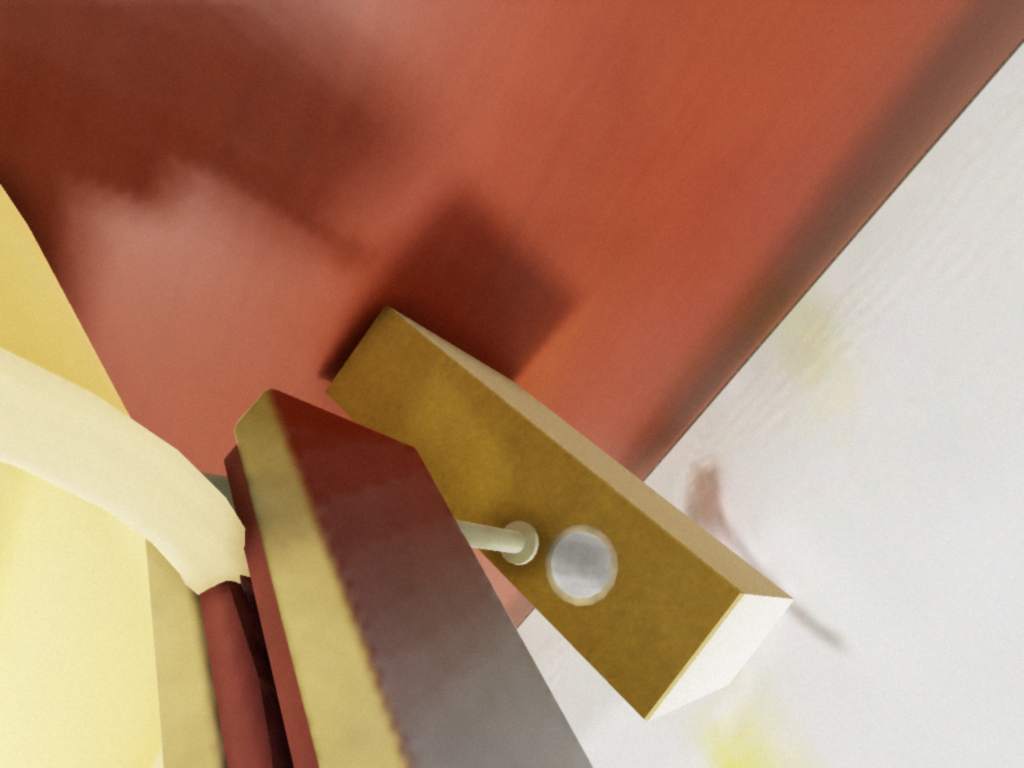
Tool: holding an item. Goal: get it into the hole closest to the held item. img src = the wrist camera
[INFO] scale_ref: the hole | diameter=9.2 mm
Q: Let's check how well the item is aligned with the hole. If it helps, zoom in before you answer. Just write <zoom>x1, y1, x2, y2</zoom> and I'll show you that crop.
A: <zoom>440, 440, 660, 660</zoom>
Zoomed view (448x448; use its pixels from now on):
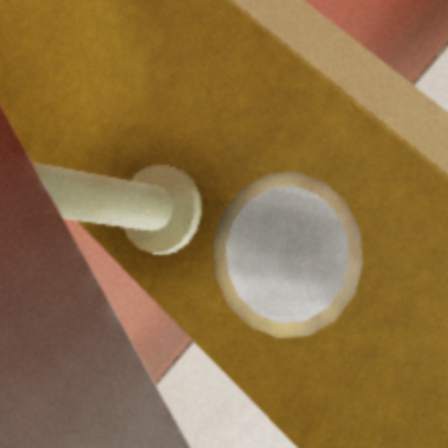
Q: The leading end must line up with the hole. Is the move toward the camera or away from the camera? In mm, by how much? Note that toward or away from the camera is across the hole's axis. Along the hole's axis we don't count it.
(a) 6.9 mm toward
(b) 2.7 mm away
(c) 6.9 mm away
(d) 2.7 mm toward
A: a
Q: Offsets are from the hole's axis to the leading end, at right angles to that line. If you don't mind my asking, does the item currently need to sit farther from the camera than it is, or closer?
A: closer
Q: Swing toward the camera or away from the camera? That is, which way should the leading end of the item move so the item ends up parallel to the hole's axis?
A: away
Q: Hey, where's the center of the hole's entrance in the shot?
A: (286, 253)
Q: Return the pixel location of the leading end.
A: (163, 209)
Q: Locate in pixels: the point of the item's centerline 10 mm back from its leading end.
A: (82, 196)
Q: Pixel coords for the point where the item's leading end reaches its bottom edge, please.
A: (157, 254)
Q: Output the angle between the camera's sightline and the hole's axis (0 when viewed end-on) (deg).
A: 23 deg
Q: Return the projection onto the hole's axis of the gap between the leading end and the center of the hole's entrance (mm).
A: 6.2 mm
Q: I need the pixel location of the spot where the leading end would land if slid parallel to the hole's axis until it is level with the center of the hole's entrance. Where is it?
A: (202, 216)
